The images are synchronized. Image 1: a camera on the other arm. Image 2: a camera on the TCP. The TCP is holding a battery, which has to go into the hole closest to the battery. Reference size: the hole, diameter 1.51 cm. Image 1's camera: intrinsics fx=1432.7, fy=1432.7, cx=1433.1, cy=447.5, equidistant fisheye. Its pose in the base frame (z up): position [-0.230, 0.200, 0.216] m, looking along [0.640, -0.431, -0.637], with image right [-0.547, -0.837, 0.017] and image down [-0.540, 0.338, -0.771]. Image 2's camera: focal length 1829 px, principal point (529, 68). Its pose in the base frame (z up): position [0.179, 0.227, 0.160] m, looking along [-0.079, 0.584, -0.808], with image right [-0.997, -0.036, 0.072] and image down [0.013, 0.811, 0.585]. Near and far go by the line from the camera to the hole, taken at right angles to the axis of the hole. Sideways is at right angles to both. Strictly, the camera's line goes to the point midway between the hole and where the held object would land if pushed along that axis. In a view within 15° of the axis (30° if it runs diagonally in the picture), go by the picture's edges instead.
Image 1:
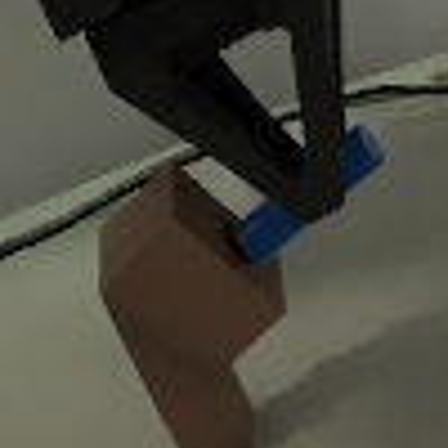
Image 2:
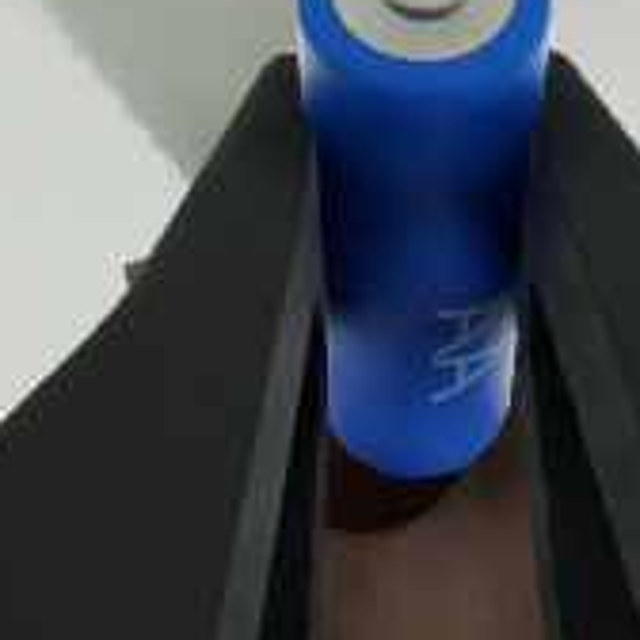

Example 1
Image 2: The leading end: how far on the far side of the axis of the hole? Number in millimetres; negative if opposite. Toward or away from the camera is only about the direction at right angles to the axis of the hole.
1.8

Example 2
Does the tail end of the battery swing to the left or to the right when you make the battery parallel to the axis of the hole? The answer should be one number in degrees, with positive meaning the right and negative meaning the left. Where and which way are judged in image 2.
-0.1

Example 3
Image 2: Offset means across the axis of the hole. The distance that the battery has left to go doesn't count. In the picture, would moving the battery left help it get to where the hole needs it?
Yes

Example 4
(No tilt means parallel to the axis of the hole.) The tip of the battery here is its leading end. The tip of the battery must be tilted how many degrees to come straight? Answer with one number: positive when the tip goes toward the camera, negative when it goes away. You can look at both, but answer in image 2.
-1.8°

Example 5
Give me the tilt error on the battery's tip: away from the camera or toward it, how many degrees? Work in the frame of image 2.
Toward the camera, 1.8°
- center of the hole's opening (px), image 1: (238, 243)
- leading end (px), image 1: (248, 245)
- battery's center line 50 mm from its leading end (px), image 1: (373, 141)
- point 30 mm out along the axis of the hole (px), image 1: (308, 179)
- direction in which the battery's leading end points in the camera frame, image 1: [-0.80, 0.55, -0.22]
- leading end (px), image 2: (416, 395)
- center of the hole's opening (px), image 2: (366, 438)
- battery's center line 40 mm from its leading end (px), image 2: (422, 85)
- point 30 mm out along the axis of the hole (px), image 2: (359, 246)
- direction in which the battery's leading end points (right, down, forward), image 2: [-0.06, 0.59, 0.80]
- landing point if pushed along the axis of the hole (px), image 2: (416, 415)
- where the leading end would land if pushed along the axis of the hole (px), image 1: (240, 253)

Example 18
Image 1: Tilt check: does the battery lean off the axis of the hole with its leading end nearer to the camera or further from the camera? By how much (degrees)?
nearer, 0.3 deg

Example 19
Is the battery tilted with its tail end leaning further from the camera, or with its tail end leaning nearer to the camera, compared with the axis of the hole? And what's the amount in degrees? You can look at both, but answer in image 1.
further, 0.3 deg

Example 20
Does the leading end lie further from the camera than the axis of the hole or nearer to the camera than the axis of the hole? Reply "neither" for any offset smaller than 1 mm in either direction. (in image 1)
nearer
